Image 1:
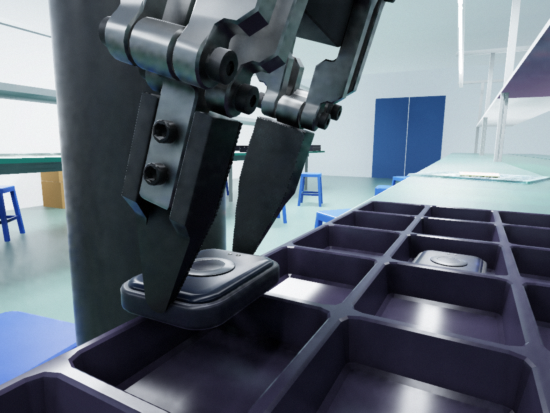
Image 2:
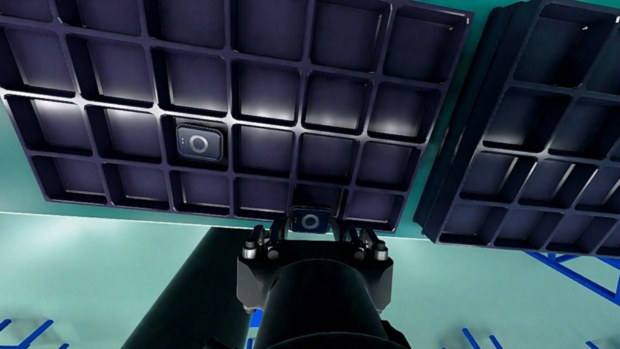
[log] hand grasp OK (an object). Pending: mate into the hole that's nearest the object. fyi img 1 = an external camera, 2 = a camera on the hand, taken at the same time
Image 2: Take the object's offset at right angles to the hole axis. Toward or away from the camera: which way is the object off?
Away from the camera
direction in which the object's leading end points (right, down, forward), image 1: [-0.01, 0.99, 0.16]
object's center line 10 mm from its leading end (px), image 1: (206, 266)
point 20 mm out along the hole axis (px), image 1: (215, 273)
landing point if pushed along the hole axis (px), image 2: (310, 213)
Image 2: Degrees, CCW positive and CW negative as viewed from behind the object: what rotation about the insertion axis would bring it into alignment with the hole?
-2°
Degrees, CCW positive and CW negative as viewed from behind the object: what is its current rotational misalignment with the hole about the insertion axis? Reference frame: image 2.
2°
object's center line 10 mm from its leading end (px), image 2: (310, 221)
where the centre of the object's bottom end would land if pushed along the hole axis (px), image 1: (207, 312)
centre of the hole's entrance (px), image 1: (216, 332)
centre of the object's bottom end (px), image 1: (207, 293)
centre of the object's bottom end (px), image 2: (310, 216)
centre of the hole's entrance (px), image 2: (319, 206)
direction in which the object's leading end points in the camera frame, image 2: [-0.02, -0.37, 0.93]
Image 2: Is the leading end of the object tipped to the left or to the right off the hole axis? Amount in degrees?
0 degrees
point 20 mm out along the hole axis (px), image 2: (320, 215)
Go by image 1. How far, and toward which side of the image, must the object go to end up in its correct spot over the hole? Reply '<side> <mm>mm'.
right 2.7mm
